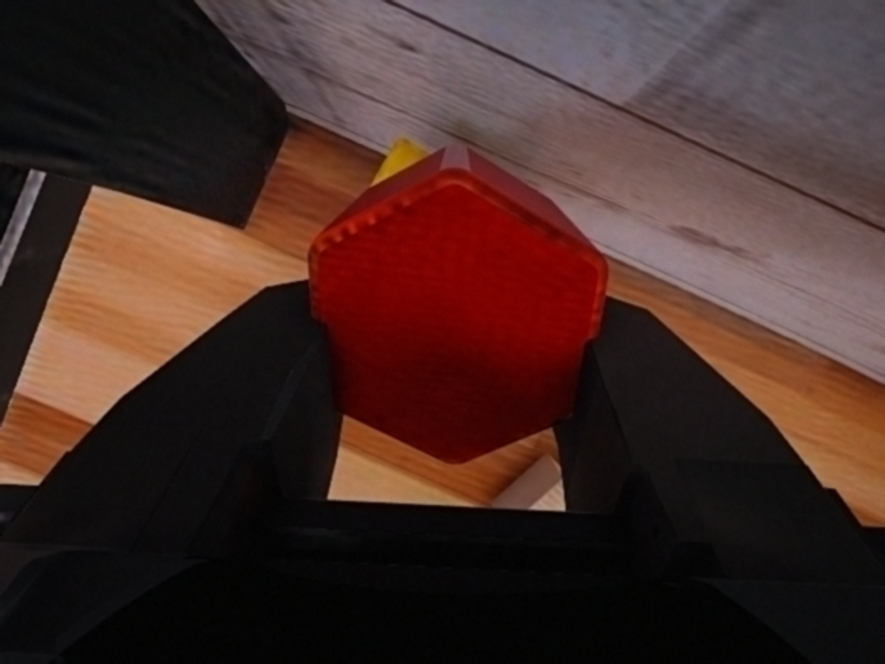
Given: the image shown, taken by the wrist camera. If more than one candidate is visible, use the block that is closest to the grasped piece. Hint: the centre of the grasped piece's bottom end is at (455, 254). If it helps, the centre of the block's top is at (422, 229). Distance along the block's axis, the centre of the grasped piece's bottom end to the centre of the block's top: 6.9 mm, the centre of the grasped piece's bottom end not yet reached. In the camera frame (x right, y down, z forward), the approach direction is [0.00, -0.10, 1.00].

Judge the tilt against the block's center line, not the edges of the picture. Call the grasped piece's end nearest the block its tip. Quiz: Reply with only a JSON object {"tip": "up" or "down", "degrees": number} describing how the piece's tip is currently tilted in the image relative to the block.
{"tip": "up", "degrees": 18}
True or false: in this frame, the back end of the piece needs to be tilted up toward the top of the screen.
True
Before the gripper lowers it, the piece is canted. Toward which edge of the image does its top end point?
Left
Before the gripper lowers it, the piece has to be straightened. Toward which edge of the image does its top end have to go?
Right
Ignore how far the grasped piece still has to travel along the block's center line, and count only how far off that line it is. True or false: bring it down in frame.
False
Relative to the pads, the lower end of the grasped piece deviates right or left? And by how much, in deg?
0°
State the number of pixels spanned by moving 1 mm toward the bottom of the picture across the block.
4.8
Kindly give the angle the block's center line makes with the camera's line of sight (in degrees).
6°
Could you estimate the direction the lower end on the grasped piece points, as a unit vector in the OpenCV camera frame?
[0.03, -0.40, 0.92]
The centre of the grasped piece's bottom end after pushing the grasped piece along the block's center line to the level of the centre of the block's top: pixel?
(454, 255)
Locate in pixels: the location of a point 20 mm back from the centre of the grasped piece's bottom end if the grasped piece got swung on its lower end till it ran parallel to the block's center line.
(458, 247)
